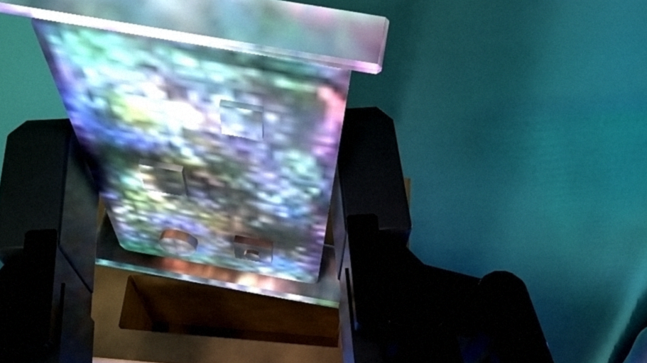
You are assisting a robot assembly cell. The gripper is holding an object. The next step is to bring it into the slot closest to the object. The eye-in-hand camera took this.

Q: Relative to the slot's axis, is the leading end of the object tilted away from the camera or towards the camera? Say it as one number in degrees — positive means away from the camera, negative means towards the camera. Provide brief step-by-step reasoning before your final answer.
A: If it were straight, the object would be seen about 23° from end-on
It's seen about 24° from end-on
Its tail end leans 24 - 23 = 1° away from the camera, so its leading end points towards the camera
So: -1
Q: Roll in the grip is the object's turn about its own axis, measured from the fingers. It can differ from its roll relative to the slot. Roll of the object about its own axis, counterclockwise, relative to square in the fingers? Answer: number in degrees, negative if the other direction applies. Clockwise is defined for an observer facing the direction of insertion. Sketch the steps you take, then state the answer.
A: Across its leading end, its midline runs from [98, 235] to [349, 281]
Square in the fingers, that would run from [92, 263] to [349, 252]
So it's rolled about 14° clockwise
So: -14
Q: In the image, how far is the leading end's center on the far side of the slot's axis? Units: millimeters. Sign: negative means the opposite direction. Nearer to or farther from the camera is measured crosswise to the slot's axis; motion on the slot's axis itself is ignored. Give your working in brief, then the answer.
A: Leading end at [222, 258], slot at [234, 310]
Gap along the axis ≈ 24.6 mm
Pushed straight in, it lands at [231, 303]
Its miss has a component of 7.5 px away from the camera
Scale that way ≈ 4.66 px/mm
Offset = 7.5 / 4.66 = 1.6 mm
So: 1.6
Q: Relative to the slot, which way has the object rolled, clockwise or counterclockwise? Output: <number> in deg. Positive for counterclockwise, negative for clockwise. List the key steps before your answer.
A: Across its leading end, its midline runs from [98, 235] to [349, 281]
Matched to the slot, that would run from [95, 246] to [350, 269]
So it's rolled about 5° clockwise
So: -5
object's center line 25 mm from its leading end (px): [213, 189]
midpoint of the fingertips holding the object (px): [209, 145]
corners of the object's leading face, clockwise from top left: [107, 208], [353, 252], [344, 310], [88, 263]
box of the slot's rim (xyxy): [118, 274, 347, 348]
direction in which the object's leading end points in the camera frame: [-0.03, 0.47, 0.88]
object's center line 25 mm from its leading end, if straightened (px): [209, 193]
